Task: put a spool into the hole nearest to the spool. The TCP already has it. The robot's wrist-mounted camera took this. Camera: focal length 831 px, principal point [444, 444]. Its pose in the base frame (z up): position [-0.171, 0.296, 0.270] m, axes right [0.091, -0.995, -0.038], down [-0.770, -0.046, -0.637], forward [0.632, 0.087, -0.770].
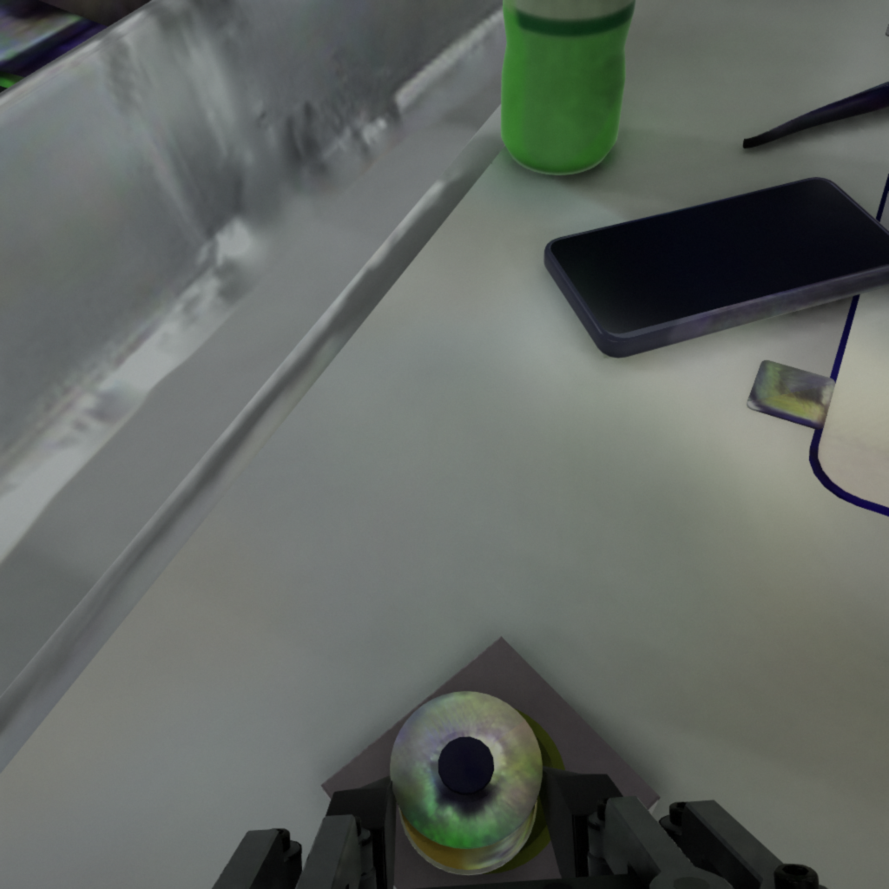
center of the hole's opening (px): [483, 782]
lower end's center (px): [467, 799]
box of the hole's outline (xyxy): [411, 711, 556, 861]
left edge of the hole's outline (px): [411, 783]
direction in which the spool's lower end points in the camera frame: [0.04, 0.63, 0.77]
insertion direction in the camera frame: [0.04, 0.64, 0.77]
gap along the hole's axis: 11.8 mm
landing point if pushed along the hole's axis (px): [468, 812]

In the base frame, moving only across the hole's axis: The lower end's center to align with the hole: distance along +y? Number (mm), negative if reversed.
-3.7

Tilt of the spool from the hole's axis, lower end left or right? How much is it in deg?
0°

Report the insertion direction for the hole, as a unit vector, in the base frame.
[0.00, 0.00, -1.00]

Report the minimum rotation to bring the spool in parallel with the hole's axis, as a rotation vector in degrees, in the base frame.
[0, 0, 0]

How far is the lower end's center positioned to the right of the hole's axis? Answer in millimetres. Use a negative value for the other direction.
-4.6

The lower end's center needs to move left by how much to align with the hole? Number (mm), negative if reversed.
-4.6

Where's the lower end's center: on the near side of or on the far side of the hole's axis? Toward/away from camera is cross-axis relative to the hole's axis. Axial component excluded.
near side

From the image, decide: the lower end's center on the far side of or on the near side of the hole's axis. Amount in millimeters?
near side, 8.1 mm
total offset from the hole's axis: 9.3 mm
